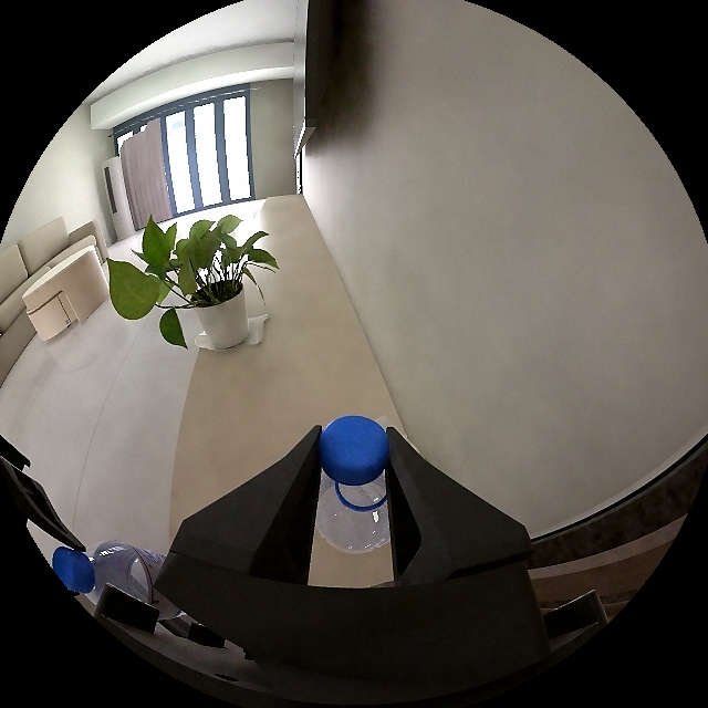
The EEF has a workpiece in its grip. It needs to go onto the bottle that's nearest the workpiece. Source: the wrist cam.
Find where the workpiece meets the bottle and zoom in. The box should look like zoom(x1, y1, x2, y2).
zoom(260, 390, 400, 530)
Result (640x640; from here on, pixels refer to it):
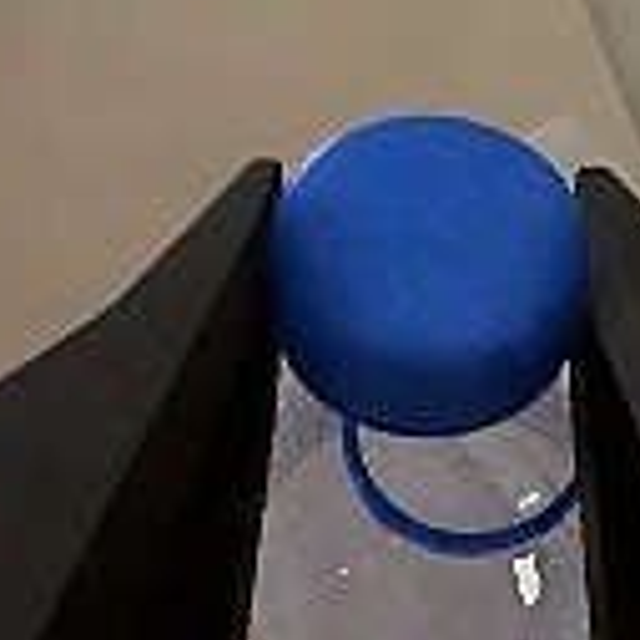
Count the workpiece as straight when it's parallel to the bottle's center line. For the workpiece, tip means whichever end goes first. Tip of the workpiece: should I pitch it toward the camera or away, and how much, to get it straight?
Away, 8.8°
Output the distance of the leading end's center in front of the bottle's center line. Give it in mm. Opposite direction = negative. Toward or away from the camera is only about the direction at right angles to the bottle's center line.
-3.4
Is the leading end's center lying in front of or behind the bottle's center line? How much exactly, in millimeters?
3.4 mm behind
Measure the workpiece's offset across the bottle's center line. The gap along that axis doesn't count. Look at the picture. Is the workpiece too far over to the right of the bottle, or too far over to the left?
left
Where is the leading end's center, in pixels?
(425, 305)
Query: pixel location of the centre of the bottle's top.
(477, 396)
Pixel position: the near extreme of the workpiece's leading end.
(404, 439)
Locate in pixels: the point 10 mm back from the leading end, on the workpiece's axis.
(428, 245)
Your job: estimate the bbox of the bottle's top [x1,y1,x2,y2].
[357, 290, 595, 508]
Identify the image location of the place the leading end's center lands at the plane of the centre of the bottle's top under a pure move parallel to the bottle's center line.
(422, 360)
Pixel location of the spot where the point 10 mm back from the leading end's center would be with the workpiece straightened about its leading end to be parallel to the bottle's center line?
(429, 260)
